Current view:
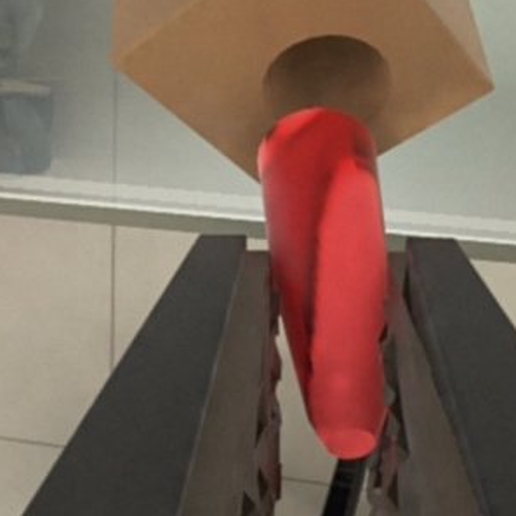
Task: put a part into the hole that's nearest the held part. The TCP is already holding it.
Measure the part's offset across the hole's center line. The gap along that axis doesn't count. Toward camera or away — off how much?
3.0 mm away from the camera.
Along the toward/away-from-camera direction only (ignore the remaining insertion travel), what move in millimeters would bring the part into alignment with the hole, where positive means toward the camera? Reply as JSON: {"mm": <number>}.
{"mm": 3.0}
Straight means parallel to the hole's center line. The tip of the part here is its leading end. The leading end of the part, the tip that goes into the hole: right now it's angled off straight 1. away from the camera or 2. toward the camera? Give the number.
1
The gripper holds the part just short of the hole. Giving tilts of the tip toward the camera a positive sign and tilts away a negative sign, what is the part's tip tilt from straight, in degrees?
-8°
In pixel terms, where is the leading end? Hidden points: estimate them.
[317, 158]
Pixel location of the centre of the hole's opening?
[327, 88]
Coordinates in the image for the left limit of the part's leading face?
[258, 165]
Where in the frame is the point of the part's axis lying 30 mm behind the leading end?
[347, 418]
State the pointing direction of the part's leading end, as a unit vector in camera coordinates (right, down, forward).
[-0.06, -0.72, 0.70]
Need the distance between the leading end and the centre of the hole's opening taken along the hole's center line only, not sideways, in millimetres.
5.9 mm
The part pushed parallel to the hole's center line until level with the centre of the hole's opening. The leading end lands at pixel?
[312, 115]
